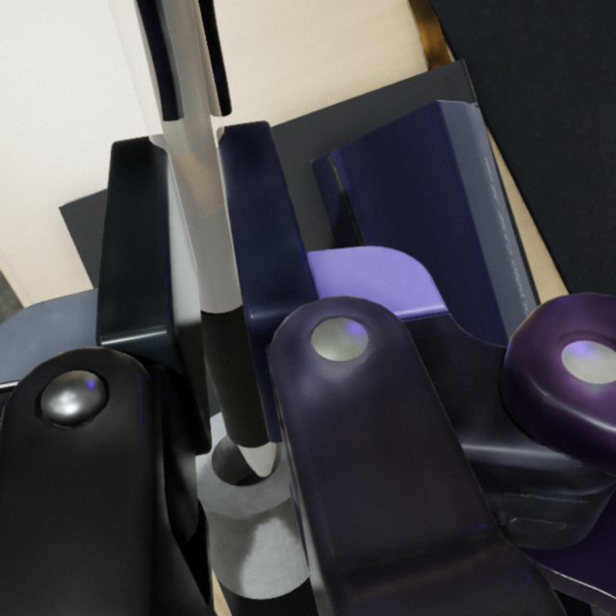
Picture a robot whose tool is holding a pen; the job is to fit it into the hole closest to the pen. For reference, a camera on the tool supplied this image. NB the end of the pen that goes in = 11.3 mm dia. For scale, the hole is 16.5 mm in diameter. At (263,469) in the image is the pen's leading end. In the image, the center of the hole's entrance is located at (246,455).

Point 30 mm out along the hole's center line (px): (226,366)
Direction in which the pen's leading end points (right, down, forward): [0.07, 0.71, 0.70]
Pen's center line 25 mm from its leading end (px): (248,403)
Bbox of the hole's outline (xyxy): [211, 427, 281, 486]
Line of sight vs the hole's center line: 37.5°
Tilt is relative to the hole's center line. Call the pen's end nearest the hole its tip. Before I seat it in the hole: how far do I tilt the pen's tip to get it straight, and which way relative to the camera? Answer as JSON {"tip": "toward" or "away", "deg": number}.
{"tip": "toward", "deg": 4.6}
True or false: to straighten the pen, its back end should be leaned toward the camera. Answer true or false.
false
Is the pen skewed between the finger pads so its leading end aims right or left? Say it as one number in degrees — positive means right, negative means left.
-0.1
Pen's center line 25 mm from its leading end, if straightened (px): (248,395)
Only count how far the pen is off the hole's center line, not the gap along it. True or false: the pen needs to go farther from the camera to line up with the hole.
True
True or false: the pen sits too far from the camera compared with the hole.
False
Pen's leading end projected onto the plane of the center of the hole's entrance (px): (264,474)
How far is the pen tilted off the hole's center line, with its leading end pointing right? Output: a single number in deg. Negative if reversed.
0.8
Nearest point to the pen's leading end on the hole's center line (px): (245,450)
